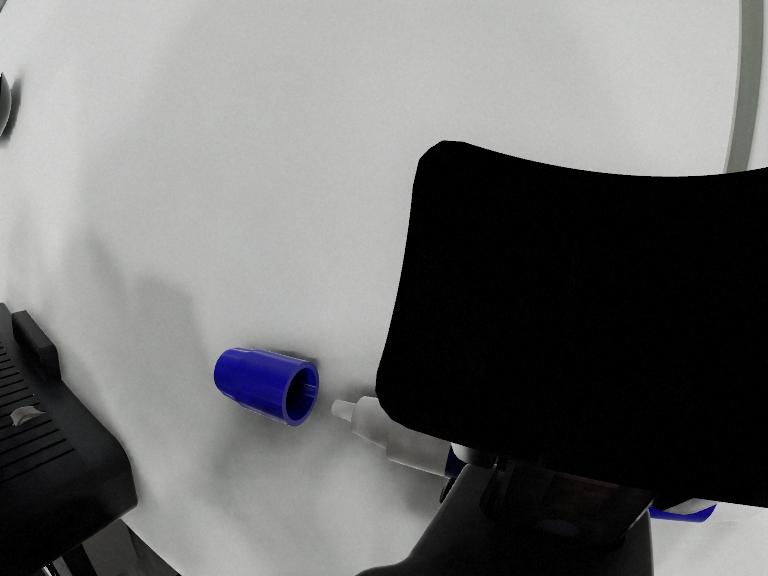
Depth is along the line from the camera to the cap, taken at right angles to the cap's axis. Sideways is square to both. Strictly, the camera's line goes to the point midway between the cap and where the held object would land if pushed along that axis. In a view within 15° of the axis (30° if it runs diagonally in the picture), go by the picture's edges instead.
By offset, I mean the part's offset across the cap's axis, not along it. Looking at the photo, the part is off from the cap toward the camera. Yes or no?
No
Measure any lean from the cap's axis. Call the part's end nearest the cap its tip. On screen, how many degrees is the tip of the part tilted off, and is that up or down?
2°, up
